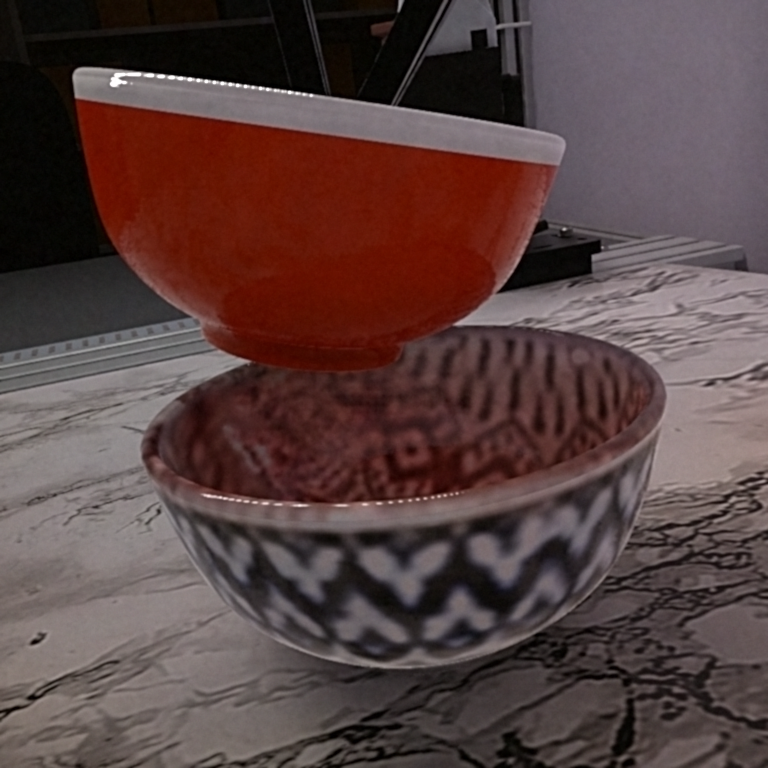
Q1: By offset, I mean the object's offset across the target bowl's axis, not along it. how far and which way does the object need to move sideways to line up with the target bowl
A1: 22.1 mm right

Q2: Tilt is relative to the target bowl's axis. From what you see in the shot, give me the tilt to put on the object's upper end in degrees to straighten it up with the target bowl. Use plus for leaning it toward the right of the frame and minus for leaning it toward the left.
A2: -14°

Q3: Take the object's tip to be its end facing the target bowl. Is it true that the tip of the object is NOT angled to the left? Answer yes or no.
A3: no

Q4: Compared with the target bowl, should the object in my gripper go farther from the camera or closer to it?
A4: It should go closer to the camera.

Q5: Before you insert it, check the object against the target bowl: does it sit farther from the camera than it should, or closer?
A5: Farther

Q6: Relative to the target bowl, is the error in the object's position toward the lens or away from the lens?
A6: Away from the lens
